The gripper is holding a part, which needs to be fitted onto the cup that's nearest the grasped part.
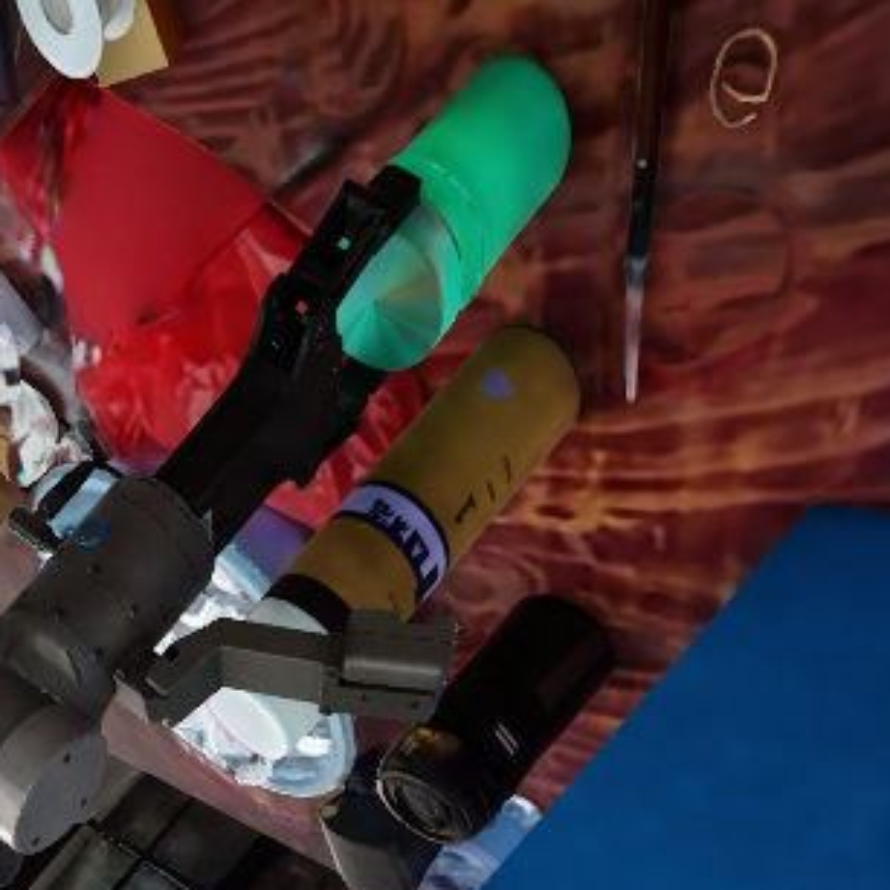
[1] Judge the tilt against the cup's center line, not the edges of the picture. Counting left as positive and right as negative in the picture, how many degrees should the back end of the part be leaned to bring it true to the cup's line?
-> 4.8°
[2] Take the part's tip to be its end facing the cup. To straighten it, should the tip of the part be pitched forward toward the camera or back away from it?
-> The tip should be pitched forward toward the camera.
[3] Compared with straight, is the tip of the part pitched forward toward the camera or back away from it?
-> The tip is pitched back away from the camera.
